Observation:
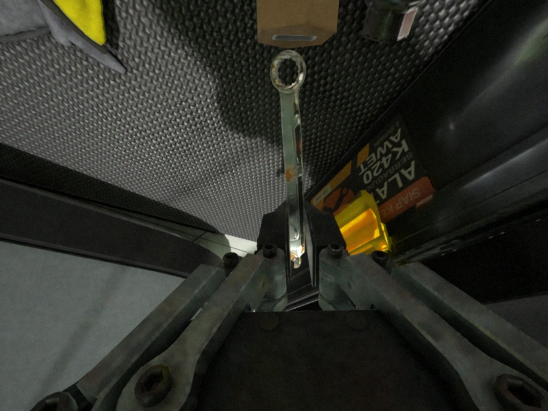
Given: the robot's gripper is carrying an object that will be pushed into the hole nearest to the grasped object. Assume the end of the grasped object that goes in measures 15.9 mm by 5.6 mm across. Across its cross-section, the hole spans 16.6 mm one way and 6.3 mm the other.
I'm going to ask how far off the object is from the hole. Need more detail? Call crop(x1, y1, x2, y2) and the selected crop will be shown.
crop(200, 0, 380, 180)
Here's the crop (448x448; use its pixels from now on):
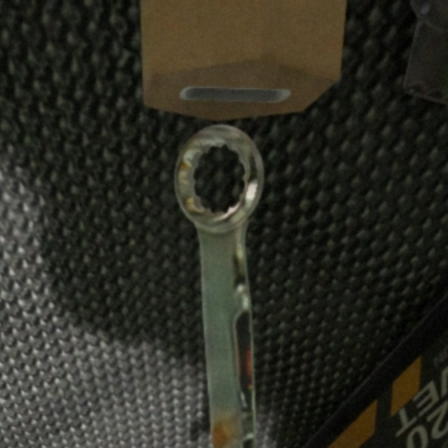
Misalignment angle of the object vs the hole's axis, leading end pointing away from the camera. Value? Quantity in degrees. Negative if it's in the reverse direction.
-7
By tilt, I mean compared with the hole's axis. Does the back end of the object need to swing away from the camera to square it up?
No
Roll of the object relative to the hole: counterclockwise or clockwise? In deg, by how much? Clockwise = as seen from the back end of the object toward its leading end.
Counterclockwise, 29°
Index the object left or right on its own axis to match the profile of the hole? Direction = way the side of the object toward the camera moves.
Right
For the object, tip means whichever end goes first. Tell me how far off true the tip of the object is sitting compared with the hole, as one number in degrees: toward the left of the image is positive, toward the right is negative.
3°
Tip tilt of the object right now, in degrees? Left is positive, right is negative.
+3°
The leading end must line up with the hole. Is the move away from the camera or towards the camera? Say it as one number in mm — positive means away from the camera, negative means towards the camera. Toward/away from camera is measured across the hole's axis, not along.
-0.2
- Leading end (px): [216, 125]
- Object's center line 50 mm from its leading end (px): [226, 406]
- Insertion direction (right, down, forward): [-0.01, -0.92, -0.40]
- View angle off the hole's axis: 76°
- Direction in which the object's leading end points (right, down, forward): [-0.07, -0.86, -0.51]
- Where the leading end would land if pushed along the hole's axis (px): [217, 95]
